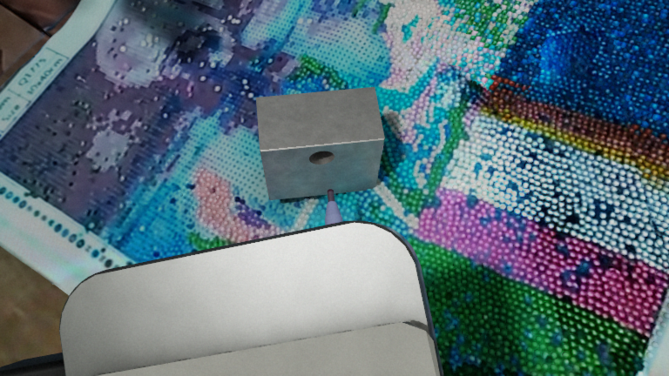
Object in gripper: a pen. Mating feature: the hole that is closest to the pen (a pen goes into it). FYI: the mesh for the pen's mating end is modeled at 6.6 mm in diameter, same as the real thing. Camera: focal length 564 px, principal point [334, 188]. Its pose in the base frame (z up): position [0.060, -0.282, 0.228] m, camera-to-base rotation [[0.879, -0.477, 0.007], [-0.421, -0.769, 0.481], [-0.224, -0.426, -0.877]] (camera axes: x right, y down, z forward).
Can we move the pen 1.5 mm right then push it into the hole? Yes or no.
No. That move goes the wrong way. Tilt the pen's rear end 6° farther from the camera, pivoting on its leading end. Shift the pen 1.5 mm left. Then guide it straight in.
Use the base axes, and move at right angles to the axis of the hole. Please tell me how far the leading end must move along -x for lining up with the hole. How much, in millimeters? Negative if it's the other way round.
1.5
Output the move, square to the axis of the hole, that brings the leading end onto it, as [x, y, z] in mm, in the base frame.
[-1.5, 0.5, -0.1]
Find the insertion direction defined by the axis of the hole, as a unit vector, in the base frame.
[0.31, 0.95, 0.00]
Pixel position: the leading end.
[330, 190]
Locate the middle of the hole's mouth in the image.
[321, 157]
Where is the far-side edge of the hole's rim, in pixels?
[322, 164]
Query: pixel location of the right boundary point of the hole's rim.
[334, 156]
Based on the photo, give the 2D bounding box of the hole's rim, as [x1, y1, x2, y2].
[309, 151, 334, 164]
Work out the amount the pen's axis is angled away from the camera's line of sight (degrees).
57°
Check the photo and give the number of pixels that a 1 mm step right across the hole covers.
2.5
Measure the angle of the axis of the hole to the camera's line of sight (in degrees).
59°
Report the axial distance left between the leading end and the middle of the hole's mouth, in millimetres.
15.1 mm
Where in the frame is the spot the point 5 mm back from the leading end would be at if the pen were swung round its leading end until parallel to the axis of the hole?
[331, 202]
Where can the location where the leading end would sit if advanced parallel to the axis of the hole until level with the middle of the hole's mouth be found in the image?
[325, 156]
